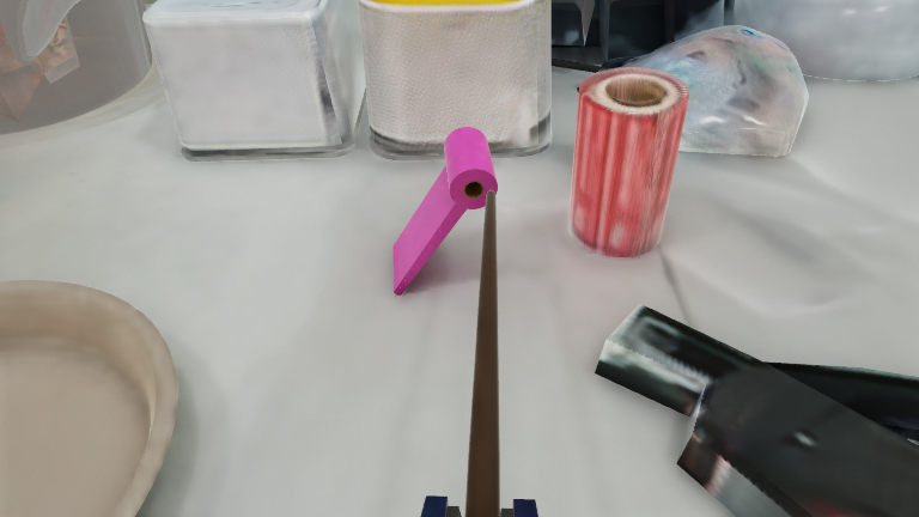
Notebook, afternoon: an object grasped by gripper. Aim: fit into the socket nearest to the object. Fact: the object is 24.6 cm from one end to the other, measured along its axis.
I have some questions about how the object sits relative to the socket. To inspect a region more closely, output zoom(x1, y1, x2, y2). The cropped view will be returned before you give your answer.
zoom(450, 130, 570, 250)
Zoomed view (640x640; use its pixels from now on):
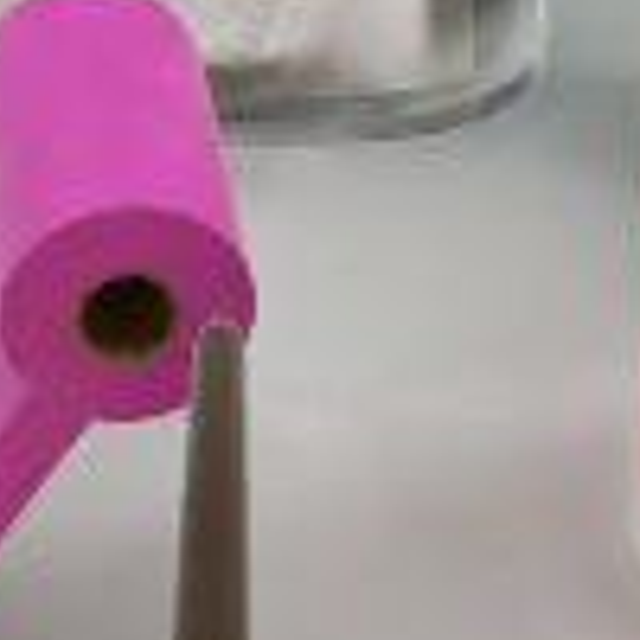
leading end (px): (219, 336)
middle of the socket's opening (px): (127, 316)
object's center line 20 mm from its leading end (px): (216, 444)
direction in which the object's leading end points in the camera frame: [0.05, -0.49, 0.87]
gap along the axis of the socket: 10.4 mm
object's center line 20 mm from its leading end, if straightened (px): (251, 483)
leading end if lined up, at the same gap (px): (140, 387)
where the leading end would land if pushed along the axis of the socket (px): (204, 266)

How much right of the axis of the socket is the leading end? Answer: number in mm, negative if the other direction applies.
+7.0

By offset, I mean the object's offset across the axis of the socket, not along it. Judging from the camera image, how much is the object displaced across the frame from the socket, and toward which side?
7.0 mm toward the right

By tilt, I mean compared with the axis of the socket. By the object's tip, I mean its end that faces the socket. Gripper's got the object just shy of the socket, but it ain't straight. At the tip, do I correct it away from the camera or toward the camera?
Toward

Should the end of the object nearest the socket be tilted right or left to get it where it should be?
left

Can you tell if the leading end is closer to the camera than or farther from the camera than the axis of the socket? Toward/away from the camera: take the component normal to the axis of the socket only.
closer
